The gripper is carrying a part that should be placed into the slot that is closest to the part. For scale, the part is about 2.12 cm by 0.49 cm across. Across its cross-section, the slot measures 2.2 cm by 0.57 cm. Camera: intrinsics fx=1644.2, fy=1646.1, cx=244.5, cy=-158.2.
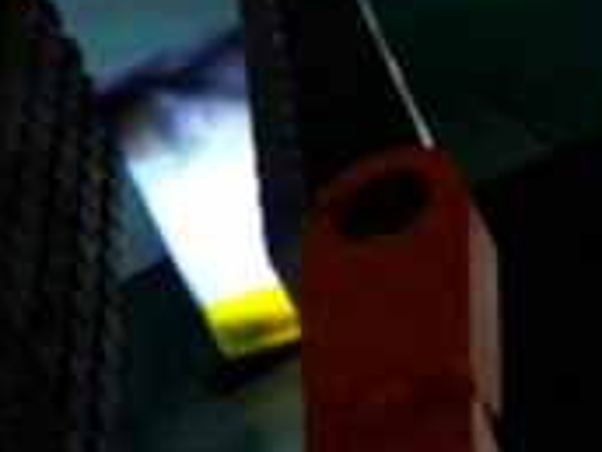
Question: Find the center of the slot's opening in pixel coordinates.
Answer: x=297, y=339

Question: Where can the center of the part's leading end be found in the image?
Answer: x=319, y=328

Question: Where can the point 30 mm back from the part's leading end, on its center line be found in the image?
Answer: x=192, y=74

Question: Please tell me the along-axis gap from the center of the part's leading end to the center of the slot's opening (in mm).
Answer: 1.2 mm

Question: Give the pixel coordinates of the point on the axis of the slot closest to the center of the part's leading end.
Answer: x=293, y=330

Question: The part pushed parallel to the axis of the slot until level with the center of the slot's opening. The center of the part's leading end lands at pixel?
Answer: x=323, y=337

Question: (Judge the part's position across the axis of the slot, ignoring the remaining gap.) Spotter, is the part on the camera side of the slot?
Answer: Yes

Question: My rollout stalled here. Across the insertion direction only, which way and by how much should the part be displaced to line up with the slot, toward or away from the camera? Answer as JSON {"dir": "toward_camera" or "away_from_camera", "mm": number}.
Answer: {"dir": "away_from_camera", "mm": 2.0}

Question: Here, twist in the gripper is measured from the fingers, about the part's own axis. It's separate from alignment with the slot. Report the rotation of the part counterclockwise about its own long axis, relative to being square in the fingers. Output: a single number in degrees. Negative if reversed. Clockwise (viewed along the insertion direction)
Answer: -14.3

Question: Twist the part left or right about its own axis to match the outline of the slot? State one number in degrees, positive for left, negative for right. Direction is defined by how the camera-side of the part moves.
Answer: -29.8

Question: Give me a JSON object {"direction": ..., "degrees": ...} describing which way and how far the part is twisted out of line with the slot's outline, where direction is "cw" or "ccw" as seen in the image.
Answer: {"direction": "cw", "degrees": 29.8}

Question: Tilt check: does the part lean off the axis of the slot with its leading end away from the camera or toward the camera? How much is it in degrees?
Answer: Toward, 3.7°

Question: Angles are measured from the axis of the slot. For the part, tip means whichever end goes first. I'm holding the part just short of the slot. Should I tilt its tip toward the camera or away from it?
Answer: Away from the camera.

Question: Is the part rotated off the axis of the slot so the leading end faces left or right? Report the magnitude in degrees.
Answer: Right, 1.2°
